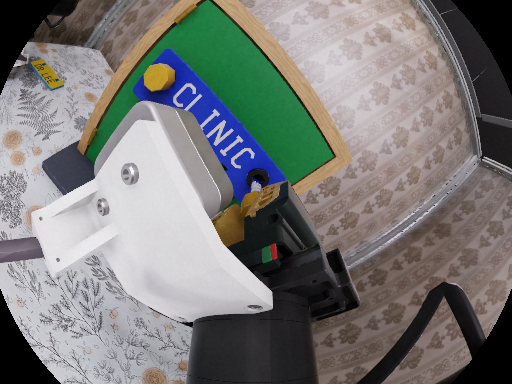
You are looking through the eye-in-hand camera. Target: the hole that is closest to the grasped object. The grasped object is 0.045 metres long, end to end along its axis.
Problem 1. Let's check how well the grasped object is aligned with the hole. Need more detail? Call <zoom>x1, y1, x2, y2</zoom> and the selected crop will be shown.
<zoom>210, 140, 310, 240</zoom>
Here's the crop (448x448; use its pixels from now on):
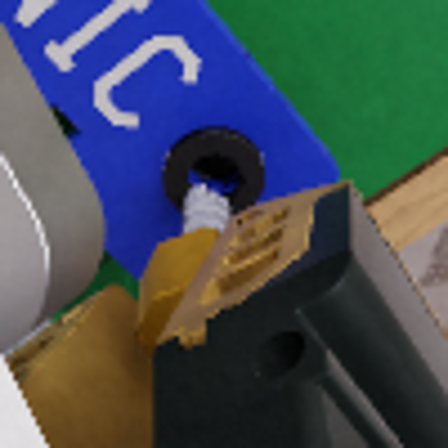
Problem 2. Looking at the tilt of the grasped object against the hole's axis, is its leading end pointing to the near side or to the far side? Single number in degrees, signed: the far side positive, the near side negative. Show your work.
Leading end at (205,201)
20 mm back along its center line: (206,254)
If it were straight, that would be at (207,250)
The difference has a component of 4.6 px to the far side
At about 4.16 px/mm, that's 4.6 / 4.16 = 1.1 mm
Its rear end leans asin(1.1 / 20) = 3° that way, so its leading end points to the near side
=> -3
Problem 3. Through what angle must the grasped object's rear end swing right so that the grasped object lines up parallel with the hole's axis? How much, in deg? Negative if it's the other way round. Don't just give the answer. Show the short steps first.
Leading end at (205,201)
20 mm back along its center line: (206,254)
If it were straight, that would be at (207,250)
The difference has a component of 0.8 px left
At about 4.96 px/mm, that's 0.8 / 4.96 = 0.2 mm
Its rear end leans asin(0.2 / 20) = 1° that way, so its leading end points right
=> +1
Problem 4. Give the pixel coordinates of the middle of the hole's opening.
(214,179)
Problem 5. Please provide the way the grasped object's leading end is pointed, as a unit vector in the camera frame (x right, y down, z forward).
[-0.01, -0.57, 0.82]
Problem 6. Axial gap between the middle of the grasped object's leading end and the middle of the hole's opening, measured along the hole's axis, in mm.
9.8 mm
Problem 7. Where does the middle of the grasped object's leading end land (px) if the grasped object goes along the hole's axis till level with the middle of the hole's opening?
(205,180)
